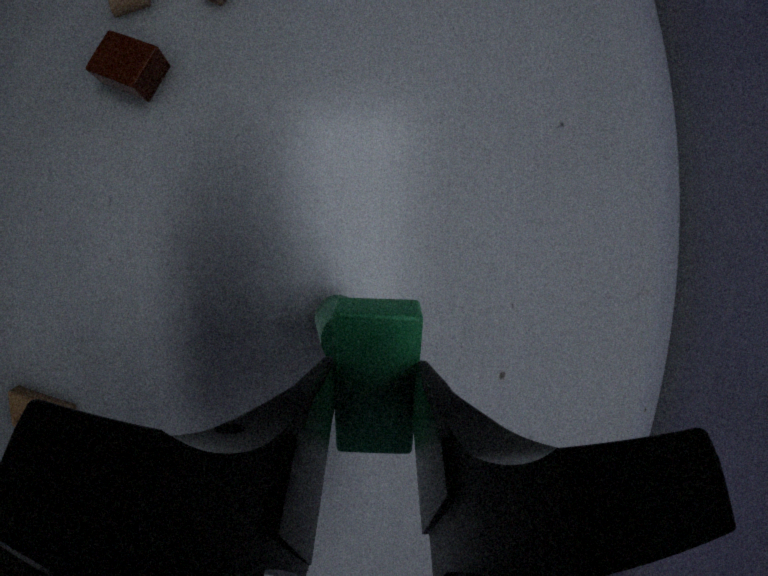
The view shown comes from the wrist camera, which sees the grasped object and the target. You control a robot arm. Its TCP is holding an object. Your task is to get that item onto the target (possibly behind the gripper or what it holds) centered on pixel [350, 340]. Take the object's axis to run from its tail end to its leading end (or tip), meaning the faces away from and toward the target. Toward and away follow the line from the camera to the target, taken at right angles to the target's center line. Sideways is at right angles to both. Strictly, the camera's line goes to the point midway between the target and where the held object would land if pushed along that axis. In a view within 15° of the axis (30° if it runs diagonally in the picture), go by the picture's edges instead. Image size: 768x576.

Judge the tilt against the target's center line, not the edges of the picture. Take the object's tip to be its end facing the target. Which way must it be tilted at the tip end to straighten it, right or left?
left

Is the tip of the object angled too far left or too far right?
Too far right

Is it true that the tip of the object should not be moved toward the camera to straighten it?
Yes

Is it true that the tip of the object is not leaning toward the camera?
No

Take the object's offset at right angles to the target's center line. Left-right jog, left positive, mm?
3 mm

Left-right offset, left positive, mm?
-3 mm

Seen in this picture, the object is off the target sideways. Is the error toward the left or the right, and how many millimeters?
Toward the right, 3 mm
